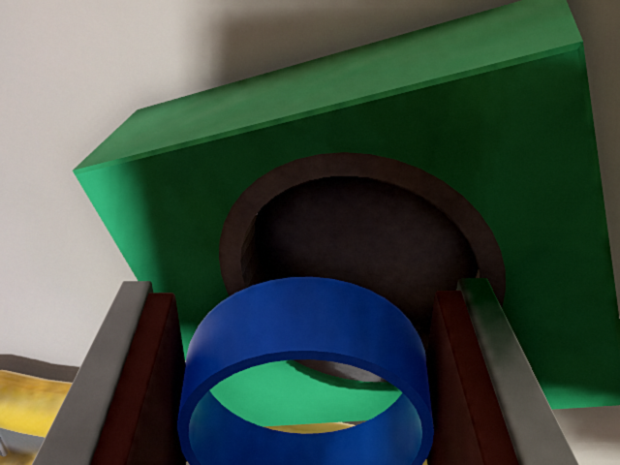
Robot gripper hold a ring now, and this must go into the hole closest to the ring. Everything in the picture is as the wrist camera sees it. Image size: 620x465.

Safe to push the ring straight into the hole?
No. Tilt the ring's back end 12° to the left, pivoting on its leading end. Move the ring 4 mm to the right and 8 mm toward the viewer. Then slide it straight in.
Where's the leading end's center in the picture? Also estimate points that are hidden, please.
(306, 366)
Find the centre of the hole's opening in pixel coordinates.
(355, 281)
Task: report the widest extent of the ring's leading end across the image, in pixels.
237
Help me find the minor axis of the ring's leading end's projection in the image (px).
164
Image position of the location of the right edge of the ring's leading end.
(420, 381)
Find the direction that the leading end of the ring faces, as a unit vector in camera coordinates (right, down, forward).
[0.01, -0.58, 0.81]
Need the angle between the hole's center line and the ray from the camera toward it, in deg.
40
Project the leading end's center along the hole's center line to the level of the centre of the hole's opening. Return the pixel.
(322, 311)
